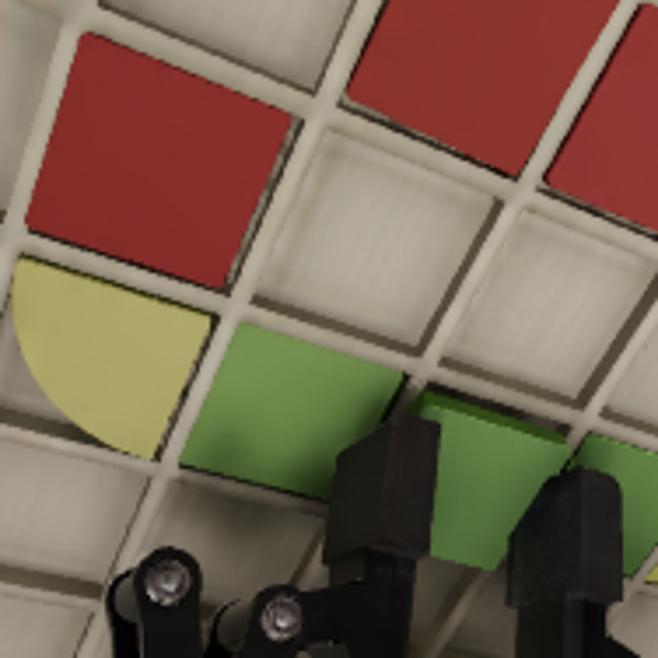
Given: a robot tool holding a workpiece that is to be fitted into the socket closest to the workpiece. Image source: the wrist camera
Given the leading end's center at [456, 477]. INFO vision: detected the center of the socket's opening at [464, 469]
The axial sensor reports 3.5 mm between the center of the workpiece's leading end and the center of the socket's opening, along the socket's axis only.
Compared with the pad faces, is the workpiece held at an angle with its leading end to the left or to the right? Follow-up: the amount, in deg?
Can't tell exactly from this view: somewhere between 23° left and 15° right. A closer look or another angle would help.
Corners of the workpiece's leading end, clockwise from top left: [420, 388], [565, 435], [487, 555], [347, 520]
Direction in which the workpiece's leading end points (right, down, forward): [-0.17, -0.47, 0.87]
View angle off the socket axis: 42°
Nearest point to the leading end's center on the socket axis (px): [469, 483]
